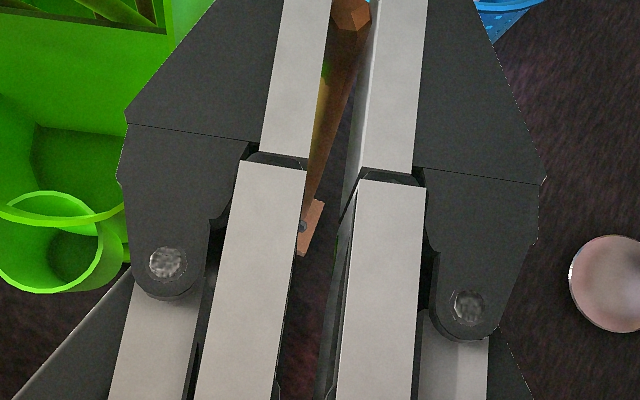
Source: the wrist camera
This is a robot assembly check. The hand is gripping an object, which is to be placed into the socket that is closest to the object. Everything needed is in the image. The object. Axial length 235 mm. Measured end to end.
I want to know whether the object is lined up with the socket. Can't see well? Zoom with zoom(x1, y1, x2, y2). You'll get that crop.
zoom(250, 170, 350, 270)
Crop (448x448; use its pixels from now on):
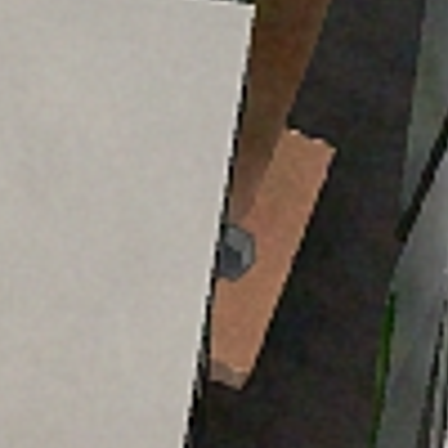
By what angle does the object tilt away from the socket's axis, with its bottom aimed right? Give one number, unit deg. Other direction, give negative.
0.9
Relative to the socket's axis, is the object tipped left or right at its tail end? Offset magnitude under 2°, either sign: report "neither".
neither
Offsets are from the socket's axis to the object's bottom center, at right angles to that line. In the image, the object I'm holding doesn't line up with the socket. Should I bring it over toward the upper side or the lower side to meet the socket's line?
lower
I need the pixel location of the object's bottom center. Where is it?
[231, 203]
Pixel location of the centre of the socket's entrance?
[227, 251]
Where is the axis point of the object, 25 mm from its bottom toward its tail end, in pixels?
[238, 172]
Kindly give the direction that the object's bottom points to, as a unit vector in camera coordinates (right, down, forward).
[-0.06, 0.15, 0.99]
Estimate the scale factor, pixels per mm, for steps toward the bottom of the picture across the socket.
9.2
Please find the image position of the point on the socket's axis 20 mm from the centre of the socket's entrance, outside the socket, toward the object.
[236, 230]
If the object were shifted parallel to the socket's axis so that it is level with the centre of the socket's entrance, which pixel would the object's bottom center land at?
[230, 204]
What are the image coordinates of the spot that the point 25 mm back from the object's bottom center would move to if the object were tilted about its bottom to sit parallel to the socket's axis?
[242, 174]
